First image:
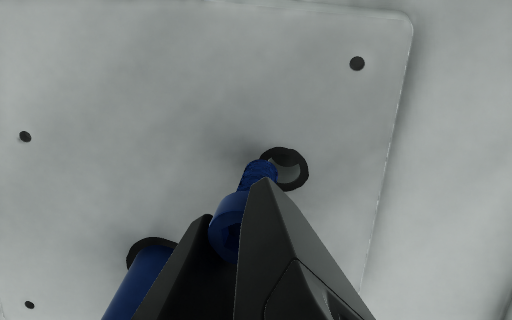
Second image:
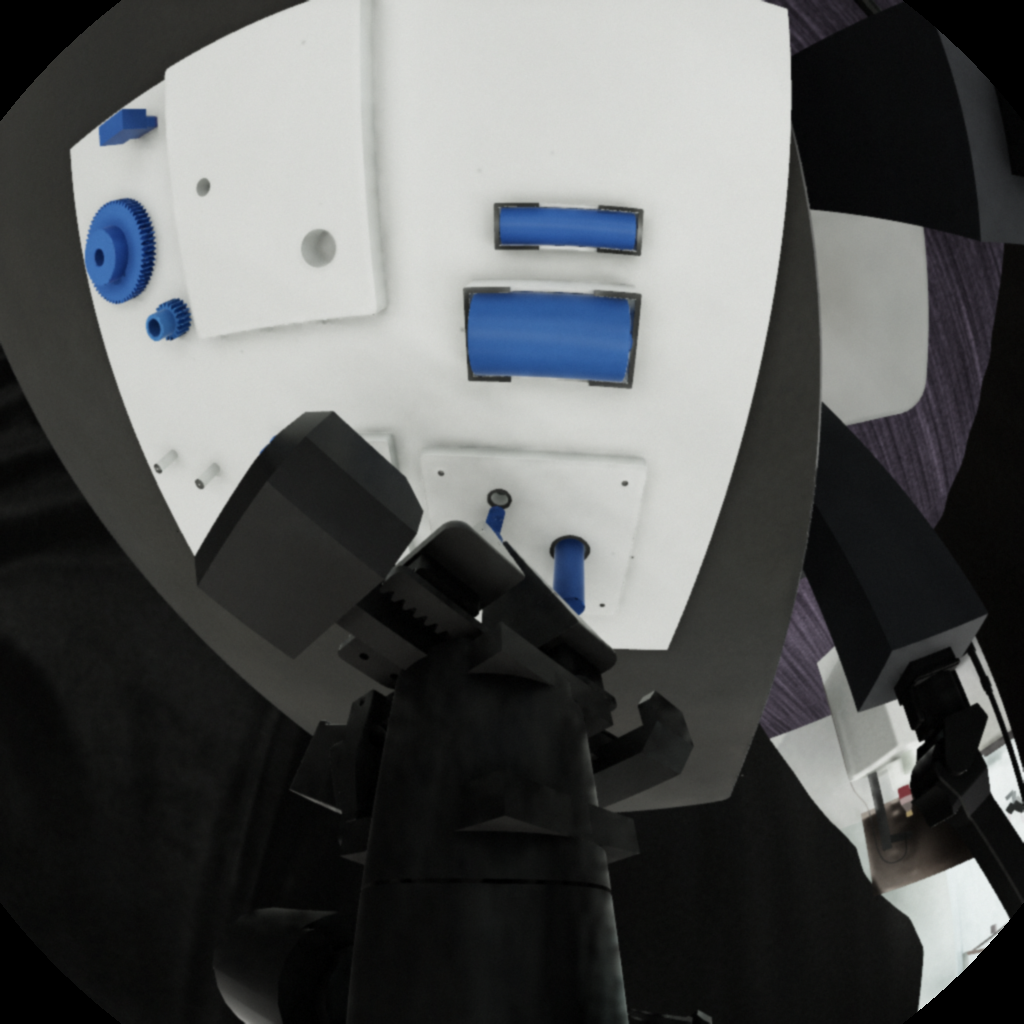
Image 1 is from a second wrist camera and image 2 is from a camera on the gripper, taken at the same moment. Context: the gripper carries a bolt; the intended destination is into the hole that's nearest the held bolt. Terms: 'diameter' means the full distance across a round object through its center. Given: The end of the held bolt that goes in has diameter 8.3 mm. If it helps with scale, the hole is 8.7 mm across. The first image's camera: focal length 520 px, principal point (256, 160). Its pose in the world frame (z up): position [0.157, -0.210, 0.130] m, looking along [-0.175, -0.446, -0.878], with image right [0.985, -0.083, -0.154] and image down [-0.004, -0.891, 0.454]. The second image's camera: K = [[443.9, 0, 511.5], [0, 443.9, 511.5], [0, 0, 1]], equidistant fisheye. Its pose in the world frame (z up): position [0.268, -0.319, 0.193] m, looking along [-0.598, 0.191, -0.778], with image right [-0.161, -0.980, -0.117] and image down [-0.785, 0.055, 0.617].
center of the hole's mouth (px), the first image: (282, 169)
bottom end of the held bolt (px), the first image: (261, 173)
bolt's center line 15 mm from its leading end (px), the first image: (250, 204)
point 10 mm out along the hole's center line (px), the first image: (278, 190)
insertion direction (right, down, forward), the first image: [0.15, -0.45, 0.88]
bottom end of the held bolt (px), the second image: (497, 512)
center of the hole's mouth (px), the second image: (499, 499)
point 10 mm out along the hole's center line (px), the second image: (496, 511)
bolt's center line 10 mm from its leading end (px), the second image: (493, 525)
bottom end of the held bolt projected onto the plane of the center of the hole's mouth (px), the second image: (498, 506)
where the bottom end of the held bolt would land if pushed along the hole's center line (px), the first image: (263, 165)
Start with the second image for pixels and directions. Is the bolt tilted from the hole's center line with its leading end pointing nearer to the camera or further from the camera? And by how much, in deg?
1° nearer
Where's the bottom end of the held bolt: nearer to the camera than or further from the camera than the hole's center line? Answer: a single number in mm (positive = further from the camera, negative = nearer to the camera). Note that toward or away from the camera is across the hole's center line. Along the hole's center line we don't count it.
4.8
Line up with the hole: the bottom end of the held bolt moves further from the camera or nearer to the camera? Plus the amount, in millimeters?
4.8 mm nearer
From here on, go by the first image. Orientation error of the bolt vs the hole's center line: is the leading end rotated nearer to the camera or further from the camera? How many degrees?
2° further
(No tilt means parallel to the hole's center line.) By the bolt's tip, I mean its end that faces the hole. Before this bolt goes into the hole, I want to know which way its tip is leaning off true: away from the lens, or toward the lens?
Away from the lens
